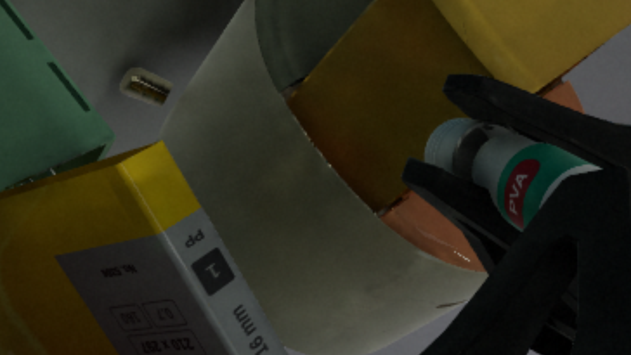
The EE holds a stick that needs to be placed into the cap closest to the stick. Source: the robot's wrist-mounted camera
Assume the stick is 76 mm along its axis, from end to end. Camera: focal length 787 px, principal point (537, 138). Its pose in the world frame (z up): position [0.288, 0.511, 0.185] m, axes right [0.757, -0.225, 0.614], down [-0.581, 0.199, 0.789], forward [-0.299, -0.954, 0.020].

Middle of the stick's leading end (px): (500, 165)
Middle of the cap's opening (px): (490, 162)
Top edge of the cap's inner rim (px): (497, 125)
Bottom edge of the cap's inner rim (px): (483, 199)
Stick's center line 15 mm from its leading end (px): (533, 185)
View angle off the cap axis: 24°
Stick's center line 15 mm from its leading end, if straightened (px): (529, 171)
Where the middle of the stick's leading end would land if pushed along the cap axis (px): (496, 164)

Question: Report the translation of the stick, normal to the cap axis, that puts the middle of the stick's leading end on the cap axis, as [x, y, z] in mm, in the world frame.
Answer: [-0.4, 0.8, -1.3]

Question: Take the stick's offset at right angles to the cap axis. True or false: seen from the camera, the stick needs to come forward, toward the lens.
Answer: True

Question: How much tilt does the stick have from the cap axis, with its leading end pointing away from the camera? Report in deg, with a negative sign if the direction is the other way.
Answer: -7

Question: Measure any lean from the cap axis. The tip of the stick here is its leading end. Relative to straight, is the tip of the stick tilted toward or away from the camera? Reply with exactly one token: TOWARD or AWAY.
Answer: TOWARD

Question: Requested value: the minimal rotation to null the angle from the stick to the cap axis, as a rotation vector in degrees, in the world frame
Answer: [-9, 8, -3]

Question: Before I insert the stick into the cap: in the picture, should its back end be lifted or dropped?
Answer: Lifted

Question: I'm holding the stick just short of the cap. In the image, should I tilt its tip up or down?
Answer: Down
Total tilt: 13°
